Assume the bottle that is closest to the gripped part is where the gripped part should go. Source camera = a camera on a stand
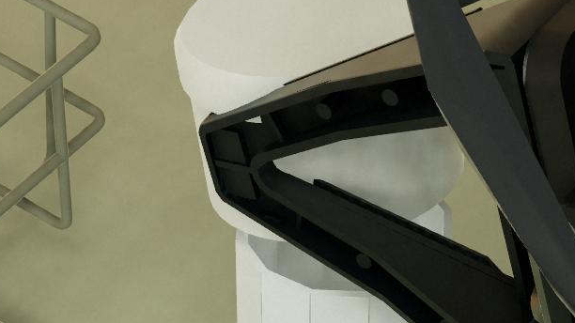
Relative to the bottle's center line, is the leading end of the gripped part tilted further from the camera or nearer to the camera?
nearer
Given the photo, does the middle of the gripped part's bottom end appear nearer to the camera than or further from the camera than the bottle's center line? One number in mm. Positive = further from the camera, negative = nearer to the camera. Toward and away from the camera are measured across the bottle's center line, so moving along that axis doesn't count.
2.4
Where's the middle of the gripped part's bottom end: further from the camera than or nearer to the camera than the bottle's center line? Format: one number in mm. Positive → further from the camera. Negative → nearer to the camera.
2.4
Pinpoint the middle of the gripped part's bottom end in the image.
(336, 178)
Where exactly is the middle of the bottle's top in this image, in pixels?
(344, 224)
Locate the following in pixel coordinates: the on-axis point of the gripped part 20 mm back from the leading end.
(319, 72)
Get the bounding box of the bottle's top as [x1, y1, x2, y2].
[236, 156, 452, 296]
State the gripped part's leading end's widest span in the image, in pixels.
257
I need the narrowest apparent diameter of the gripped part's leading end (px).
129
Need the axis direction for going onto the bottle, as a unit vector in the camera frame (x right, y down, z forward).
[0.02, 0.77, 0.64]
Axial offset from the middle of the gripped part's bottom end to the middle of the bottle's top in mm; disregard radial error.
8.0 mm
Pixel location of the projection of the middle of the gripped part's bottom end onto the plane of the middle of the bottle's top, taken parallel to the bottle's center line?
(336, 215)
